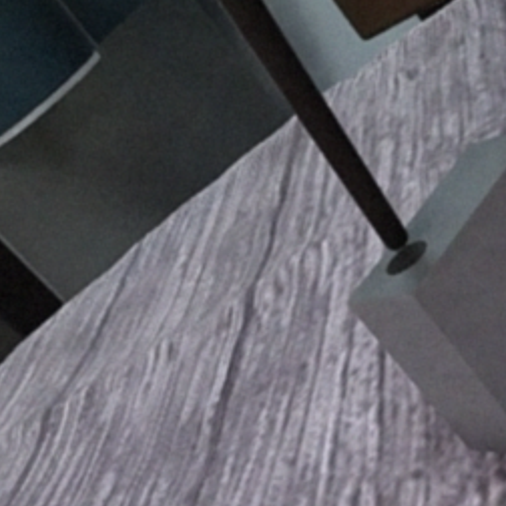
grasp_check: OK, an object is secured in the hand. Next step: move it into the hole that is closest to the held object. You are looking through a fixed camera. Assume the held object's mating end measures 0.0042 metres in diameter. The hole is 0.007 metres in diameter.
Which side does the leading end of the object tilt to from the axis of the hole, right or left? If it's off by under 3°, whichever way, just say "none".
Left

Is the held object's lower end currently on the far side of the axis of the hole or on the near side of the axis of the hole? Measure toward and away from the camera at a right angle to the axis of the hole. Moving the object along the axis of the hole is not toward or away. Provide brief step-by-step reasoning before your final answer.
Leading end at [400, 245], hole at [406, 257]
Gap along the axis ≈ 0.8 mm
Pushed straight in, it lands at [403, 249]
Its miss has a component of 8.8 px to the far side
Scale that way ≈ 2.64 px/mm
Offset = 8.8 / 2.64 = 3.3 mm
=> Far side

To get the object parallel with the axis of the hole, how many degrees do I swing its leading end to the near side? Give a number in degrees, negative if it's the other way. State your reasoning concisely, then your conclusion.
If it were straight, the object would be seen about 68° from end-on
It's seen about 70° from end-on
Its upper end leans 70 - 68 = 2° to the far side, so its leading end points to the near side
=> -2
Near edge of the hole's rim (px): [412, 265]
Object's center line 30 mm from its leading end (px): [283, 66]
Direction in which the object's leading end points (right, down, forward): [0.54, 0.75, 0.39]
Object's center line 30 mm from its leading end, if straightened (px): [269, 77]
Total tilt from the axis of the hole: 5°
